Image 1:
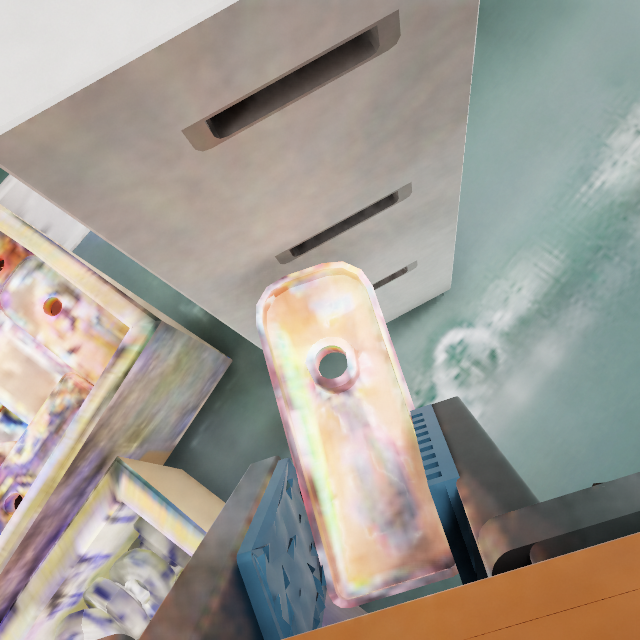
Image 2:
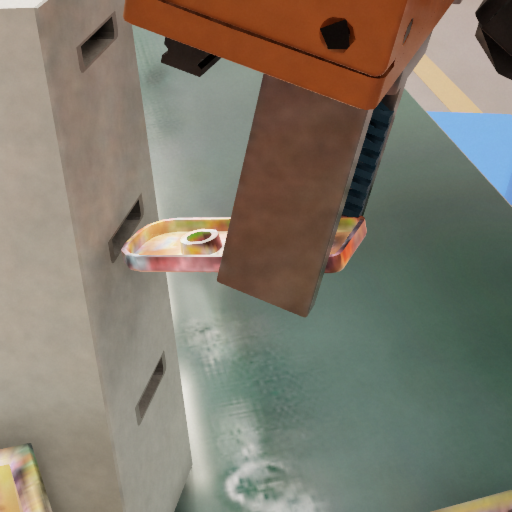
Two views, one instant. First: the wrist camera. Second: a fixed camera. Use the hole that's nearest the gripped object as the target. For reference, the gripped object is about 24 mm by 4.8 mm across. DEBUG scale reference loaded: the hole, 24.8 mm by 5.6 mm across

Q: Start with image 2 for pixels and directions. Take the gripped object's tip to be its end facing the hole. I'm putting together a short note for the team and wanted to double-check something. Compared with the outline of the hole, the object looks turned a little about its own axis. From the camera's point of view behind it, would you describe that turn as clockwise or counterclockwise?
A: Clockwise
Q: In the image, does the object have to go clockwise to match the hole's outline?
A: No.
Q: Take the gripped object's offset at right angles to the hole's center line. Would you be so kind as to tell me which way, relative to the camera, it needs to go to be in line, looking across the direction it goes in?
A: Away from the camera
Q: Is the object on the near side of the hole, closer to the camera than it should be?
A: Yes
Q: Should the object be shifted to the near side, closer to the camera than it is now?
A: No
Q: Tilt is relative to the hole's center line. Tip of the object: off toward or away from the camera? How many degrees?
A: Away, 12°
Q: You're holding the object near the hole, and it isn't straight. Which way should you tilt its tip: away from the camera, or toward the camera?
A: toward
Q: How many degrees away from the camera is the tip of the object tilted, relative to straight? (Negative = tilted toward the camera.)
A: 12°
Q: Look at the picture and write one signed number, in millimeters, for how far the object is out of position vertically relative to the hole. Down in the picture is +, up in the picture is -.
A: +4.6 mm
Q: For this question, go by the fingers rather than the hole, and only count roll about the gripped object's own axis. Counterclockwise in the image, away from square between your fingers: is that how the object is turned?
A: No
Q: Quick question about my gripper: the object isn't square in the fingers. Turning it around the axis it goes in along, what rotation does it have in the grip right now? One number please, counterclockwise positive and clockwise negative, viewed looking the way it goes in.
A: -3°
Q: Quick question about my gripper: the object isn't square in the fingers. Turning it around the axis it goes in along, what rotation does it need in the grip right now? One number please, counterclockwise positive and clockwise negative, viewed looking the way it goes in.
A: 3°
